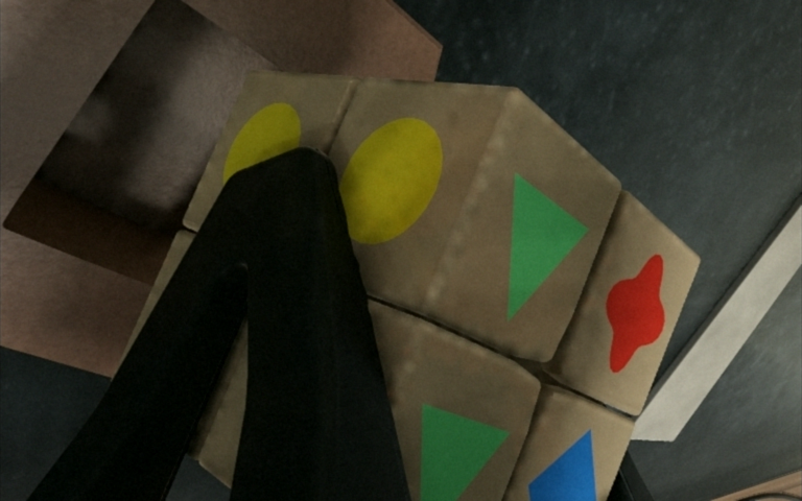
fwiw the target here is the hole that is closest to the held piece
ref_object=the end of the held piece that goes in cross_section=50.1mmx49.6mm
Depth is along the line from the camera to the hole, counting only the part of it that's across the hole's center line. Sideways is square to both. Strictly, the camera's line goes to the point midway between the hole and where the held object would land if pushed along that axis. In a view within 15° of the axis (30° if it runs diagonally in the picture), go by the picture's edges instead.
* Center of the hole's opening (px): (198, 174)
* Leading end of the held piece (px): (302, 277)
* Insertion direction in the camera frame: [-0.47, -0.52, 0.71]
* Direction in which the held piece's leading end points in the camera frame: [-0.67, -0.22, 0.71]
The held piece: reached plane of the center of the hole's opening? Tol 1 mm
No
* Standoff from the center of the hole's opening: 43.4 mm
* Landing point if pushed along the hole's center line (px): (220, 159)
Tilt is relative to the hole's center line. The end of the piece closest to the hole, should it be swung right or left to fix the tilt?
It should be swung right.
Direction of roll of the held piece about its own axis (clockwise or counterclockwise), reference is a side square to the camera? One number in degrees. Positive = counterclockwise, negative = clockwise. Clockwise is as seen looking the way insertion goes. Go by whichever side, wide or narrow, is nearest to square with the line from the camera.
-1
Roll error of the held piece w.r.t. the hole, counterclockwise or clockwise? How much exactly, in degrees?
Counterclockwise, 1°
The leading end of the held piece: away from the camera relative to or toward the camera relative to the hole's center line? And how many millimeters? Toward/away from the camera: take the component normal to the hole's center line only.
Toward, 0.1 mm
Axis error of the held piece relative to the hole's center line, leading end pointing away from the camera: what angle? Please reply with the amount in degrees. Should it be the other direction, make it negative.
8
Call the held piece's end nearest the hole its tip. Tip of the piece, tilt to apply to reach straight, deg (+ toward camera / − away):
8°
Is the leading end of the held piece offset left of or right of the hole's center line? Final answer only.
Right
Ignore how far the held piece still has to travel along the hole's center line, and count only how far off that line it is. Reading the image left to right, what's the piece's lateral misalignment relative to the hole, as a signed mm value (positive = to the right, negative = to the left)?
+5.3 mm
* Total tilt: 21°
